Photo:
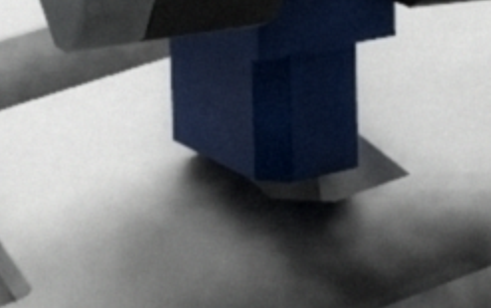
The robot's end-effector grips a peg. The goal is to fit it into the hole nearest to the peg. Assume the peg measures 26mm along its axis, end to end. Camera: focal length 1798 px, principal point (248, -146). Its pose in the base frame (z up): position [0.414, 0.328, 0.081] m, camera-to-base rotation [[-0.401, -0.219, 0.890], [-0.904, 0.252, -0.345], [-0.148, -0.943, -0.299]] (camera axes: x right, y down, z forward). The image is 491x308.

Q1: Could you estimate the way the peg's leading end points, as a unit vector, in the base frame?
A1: [-0.10, 0.17, -0.98]
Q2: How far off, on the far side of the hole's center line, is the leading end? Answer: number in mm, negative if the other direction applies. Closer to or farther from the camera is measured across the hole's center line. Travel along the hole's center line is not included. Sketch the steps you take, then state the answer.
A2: Leading end at (256, 150), hole at (298, 148)
Gap along the axis ≈ 2.1 mm
Pushed straight in, it lands at (260, 173)
Its miss has a component of 18.5 px closer to the camera
Scale that way ≈ 5.82 px/mm
Offset = 18.5 / 5.82 = 3.2 mm
=> -3.2
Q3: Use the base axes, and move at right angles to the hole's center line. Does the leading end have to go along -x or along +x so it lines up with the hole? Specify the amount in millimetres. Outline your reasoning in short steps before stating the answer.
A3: Move right ≈ 3.3 mm, along [-0.35, -0.94, 0.00]
Move farther from the camera ≈ 3.2 mm, along [0.94, -0.35, 0.00]
x: 3.3 × -0.35 + 3.2 × 0.94 = 1.9 mm
=> +x, 1.9 mm
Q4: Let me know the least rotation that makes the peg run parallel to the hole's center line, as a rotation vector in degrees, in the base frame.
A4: [-10, -6, 0]
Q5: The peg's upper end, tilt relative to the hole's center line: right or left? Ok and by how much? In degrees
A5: Right, 7°
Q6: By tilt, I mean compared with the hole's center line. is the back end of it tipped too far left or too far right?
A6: right
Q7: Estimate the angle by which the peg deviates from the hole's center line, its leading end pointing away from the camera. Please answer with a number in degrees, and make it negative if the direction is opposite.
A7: -9
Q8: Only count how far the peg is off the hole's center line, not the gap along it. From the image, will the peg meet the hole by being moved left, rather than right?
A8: No
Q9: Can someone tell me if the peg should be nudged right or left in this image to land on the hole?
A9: It should be nudged right.
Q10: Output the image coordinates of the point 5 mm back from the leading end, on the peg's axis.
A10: (254, 88)
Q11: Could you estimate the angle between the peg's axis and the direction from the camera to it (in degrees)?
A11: 72°
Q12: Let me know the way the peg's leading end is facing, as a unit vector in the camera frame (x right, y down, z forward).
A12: [0.03, 0.99, 0.14]
